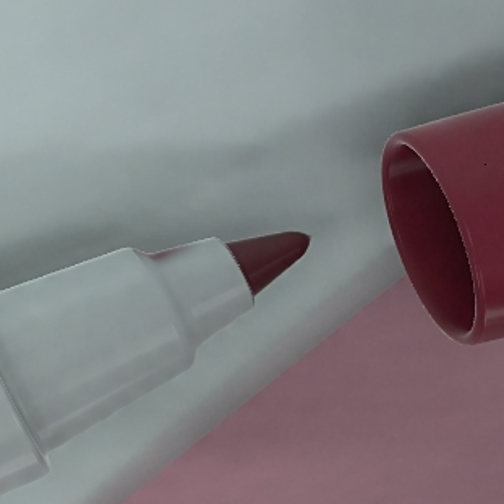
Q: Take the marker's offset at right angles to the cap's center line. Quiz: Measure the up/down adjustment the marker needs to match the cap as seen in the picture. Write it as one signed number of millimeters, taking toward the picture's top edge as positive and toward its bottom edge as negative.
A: -2.4 mm

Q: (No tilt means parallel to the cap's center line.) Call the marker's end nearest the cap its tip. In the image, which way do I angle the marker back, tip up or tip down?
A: Tip down

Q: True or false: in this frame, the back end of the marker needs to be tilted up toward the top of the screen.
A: True

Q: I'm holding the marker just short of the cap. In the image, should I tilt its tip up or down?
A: Down

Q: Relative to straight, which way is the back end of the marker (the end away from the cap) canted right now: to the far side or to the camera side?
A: Camera side

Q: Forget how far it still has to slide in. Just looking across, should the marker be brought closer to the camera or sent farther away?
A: closer

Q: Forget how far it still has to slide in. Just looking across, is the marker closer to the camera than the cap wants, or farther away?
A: farther away
